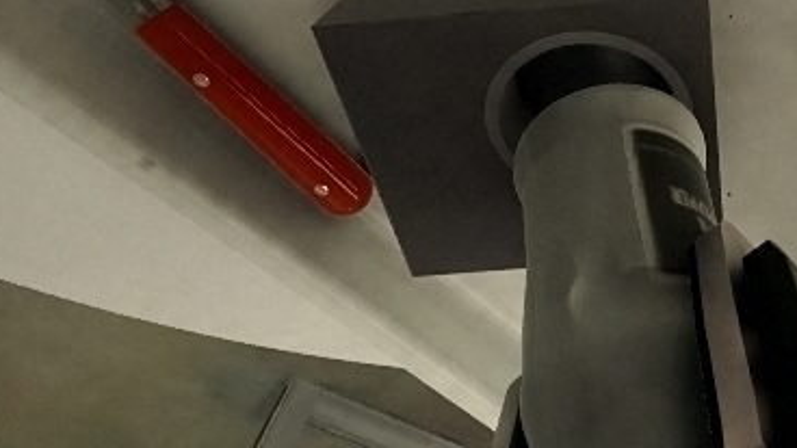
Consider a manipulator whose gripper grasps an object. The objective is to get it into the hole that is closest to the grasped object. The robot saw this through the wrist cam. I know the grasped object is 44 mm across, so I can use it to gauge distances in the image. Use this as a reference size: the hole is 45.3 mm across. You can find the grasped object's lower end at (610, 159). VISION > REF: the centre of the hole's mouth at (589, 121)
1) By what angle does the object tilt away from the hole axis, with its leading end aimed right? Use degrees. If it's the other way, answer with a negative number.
-9
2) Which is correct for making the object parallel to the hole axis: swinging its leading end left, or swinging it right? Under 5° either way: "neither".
right
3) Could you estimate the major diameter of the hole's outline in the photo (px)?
182
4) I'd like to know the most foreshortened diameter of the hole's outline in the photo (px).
145
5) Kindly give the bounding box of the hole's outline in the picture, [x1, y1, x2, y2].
[497, 44, 679, 189]
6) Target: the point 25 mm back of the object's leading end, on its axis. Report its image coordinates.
(624, 251)
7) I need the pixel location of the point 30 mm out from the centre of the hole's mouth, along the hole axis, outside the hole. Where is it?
(576, 218)
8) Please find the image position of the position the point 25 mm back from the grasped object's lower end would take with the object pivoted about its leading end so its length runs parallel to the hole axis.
(604, 251)
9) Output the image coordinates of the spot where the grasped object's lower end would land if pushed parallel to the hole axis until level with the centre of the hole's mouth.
(613, 126)
